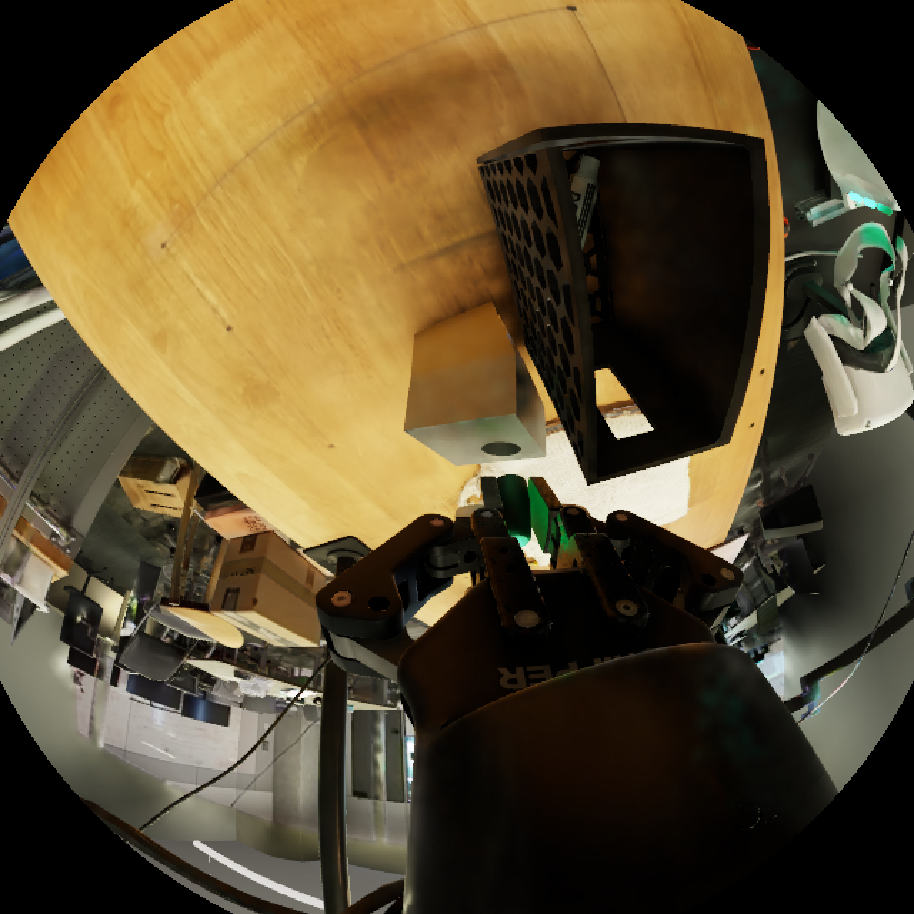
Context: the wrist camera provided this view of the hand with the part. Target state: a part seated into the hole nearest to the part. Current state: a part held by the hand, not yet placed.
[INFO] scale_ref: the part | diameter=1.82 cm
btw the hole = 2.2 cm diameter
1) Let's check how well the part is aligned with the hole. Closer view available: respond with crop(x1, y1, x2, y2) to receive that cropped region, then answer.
crop(400, 390, 590, 580)
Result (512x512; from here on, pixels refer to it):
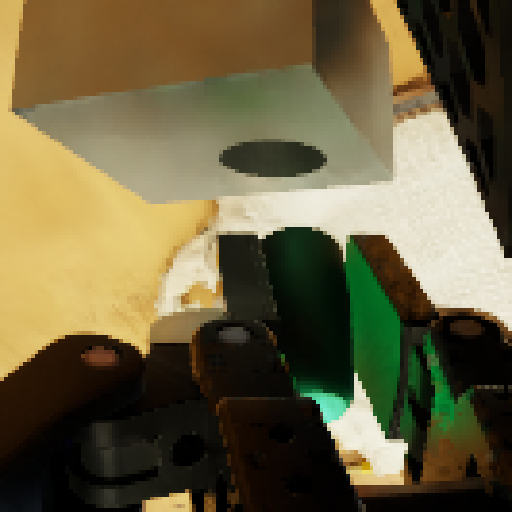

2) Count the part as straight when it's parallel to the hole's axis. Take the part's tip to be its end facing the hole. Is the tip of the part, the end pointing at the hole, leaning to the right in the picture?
No

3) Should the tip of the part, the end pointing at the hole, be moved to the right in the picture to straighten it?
Yes

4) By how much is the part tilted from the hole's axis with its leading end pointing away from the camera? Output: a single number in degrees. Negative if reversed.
26

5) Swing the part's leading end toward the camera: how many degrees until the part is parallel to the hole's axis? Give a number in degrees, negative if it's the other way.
26

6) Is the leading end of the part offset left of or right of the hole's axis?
Right

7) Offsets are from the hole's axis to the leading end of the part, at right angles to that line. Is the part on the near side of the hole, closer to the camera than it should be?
Yes

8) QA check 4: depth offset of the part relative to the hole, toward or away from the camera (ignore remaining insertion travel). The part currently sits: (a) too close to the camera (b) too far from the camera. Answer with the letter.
a

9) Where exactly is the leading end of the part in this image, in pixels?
[296, 257]

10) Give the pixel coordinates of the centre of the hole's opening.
[273, 159]

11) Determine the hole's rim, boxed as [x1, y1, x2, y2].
[219, 140, 326, 177]

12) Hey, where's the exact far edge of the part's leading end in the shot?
[296, 287]

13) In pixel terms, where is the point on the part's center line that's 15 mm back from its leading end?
[300, 321]

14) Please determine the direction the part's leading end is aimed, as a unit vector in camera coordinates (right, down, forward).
[0.05, -0.70, 0.71]

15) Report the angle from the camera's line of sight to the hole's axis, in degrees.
69°

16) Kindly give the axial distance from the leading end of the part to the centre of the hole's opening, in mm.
22.7 mm

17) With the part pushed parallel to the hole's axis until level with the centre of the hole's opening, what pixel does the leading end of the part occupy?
[298, 146]

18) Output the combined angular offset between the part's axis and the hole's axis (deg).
26°
